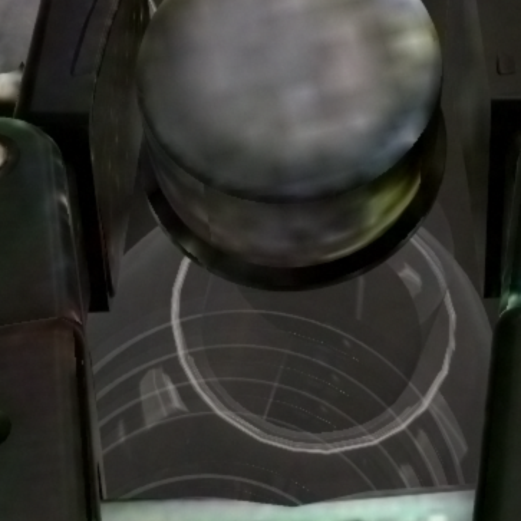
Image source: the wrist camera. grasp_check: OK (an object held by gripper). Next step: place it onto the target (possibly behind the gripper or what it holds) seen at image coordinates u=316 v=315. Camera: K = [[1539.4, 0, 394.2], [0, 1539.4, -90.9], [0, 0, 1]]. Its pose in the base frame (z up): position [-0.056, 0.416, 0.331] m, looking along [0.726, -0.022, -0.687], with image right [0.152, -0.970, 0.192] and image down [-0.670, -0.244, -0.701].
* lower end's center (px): (293, 148)
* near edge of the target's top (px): (278, 465)
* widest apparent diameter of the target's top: 319 px
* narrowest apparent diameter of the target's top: 284 px
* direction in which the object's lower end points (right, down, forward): [-0.02, 0.59, 0.80]
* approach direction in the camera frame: [-0.19, 0.70, 0.69]
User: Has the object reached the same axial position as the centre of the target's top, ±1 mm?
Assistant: no
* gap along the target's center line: 24.4 mm
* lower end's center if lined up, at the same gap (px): (353, 192)
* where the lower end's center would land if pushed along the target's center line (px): (262, 273)
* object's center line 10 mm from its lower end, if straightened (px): (308, 89)
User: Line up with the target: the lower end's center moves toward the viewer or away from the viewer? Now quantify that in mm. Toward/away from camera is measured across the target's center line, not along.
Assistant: 3.4 mm toward
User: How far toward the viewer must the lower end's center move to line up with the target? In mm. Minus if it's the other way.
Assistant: 3.4
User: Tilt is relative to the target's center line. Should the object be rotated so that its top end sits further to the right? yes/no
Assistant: yes
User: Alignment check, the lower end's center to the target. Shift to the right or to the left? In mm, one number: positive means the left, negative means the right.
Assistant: -7.2
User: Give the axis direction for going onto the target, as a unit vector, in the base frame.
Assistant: [0.00, 0.00, -1.00]
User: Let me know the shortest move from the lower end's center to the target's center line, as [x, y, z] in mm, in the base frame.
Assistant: [-3.7, -7.1, 0.0]
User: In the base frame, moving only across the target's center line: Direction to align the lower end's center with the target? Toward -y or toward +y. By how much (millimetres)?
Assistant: 7.1 mm -y
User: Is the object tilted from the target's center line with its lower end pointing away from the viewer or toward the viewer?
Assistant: away
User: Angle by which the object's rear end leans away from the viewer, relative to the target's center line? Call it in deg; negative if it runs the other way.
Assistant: -11
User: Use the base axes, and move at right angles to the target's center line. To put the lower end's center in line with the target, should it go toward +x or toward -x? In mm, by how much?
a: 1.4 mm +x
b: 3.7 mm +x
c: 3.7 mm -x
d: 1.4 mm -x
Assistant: c
